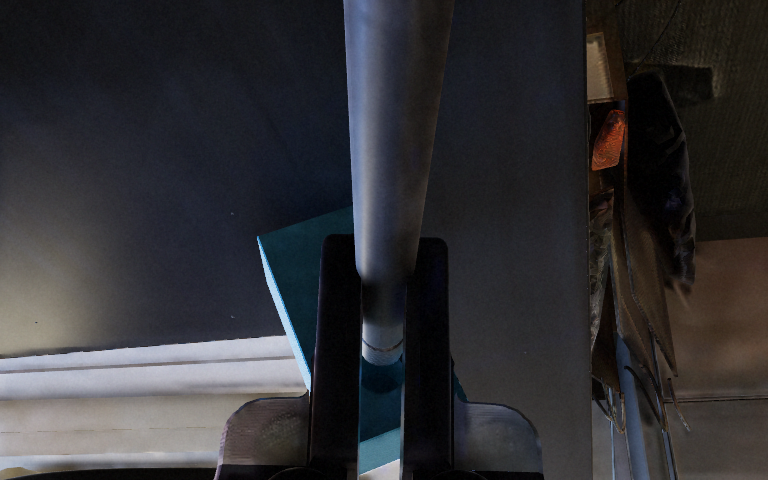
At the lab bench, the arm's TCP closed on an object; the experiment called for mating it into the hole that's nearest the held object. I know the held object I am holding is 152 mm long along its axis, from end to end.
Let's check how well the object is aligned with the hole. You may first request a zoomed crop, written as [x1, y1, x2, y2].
[300, 270, 470, 440]
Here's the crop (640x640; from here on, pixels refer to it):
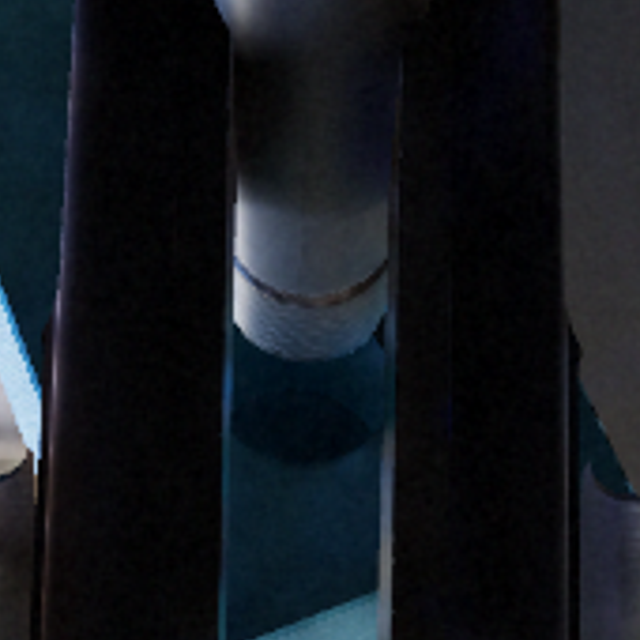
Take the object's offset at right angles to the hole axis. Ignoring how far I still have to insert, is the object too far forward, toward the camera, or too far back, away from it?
It's too far back.
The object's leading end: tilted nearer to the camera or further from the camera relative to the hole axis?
Further
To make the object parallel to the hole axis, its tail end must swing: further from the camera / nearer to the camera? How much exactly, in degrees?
Further, 8.6 degrees
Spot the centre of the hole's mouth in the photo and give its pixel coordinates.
x=300, y=380
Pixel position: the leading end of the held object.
x=305, y=290
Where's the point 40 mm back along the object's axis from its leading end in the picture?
x=317, y=61
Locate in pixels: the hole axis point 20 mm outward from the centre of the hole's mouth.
x=307, y=237
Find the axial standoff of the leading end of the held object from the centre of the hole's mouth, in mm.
5.9 mm
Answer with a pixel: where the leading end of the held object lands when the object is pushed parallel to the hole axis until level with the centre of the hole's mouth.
x=303, y=330
